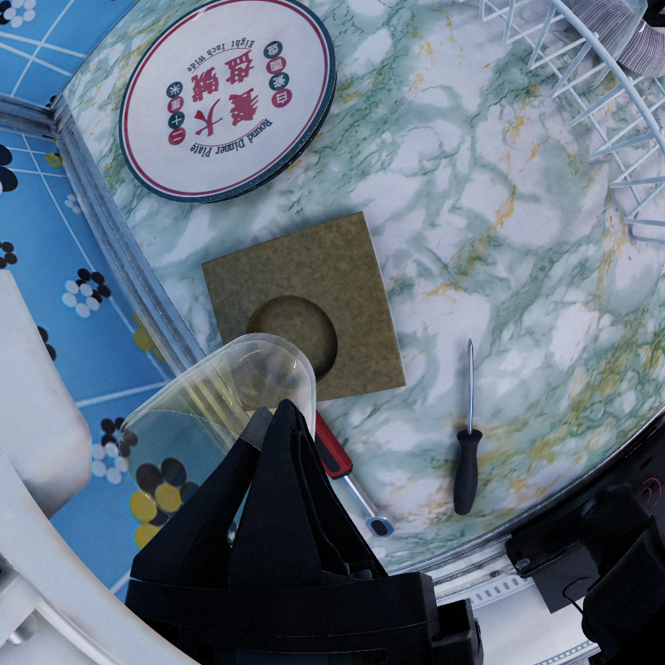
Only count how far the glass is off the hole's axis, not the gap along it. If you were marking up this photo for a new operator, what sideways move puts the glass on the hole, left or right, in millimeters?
Right, 5 mm
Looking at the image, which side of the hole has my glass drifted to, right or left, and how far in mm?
Left, 5 mm
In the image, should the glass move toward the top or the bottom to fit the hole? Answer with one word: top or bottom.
top
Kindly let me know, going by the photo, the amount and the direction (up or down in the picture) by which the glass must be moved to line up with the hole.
Up, 14 mm
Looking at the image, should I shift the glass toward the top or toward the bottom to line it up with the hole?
Shift it toward the top of the image.
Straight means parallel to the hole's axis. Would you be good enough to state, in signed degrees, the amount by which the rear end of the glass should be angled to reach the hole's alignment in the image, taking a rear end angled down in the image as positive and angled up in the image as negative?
-11°
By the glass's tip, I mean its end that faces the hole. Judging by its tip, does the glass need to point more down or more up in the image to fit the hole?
down
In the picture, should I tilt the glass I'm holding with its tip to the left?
No
